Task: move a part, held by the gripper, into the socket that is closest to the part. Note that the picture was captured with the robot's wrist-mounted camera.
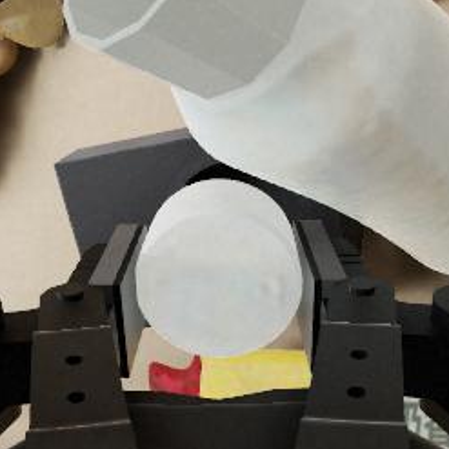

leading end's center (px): (221, 247)
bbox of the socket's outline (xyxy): [171, 162, 301, 285]
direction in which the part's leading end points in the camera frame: [0.02, -0.17, 0.99]
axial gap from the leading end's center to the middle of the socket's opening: 0.0229 m
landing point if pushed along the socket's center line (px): (231, 218)
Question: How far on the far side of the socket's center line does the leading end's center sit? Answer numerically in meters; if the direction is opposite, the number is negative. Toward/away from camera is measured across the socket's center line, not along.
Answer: -0.0017
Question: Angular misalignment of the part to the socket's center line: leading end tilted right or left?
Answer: left
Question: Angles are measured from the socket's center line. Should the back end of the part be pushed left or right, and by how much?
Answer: Left, 6°
